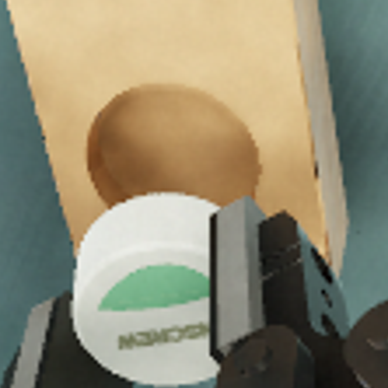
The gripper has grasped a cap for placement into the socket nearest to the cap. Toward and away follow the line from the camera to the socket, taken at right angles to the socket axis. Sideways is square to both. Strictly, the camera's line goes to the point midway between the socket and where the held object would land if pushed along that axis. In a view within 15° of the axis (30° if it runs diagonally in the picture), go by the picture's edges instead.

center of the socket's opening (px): [171, 164]
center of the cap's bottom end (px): [167, 267]
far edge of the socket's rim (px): [142, 232]
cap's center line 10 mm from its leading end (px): [166, 304]
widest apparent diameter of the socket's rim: 179 px
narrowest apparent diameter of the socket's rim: 152 px
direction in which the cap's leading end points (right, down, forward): [0.00, -0.53, 0.85]
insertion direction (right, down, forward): [0.21, -0.46, 0.86]
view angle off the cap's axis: 38°
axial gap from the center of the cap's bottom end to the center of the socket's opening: 20 mm
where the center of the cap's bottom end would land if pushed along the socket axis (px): [191, 210]

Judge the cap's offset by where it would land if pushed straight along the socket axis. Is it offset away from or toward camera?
Away

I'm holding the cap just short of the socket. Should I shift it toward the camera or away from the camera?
I should shift it toward the camera.

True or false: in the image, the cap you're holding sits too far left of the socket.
False

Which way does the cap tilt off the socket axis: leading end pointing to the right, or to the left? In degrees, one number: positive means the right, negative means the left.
-13

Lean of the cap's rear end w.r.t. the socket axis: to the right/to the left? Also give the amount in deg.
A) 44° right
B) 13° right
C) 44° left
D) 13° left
B
